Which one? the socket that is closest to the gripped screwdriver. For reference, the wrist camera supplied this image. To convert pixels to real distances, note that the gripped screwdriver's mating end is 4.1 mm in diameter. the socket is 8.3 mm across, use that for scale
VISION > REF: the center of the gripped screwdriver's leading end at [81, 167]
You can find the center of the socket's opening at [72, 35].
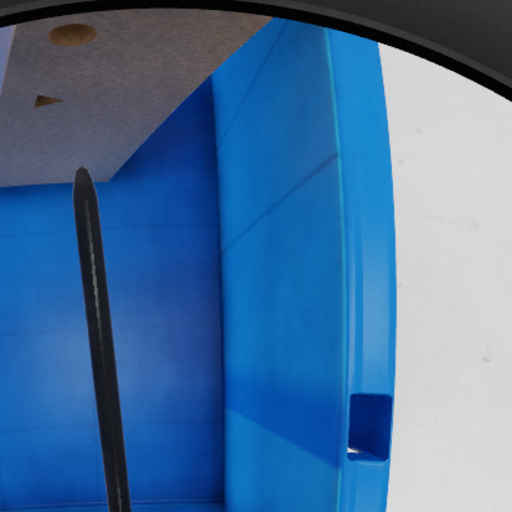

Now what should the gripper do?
Tilt the gripped screwdriver's back end 3 degrees closer to the camera, pivoting on its leading end. Then slide it straight in.
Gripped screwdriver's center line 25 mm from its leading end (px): [97, 308]
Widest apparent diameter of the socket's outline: 50 px
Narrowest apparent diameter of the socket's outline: 22 px
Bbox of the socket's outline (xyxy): [47, 23, 97, 45]
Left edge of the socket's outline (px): [47, 37]
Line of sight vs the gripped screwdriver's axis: 75 degrees
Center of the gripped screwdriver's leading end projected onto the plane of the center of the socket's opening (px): [69, 35]
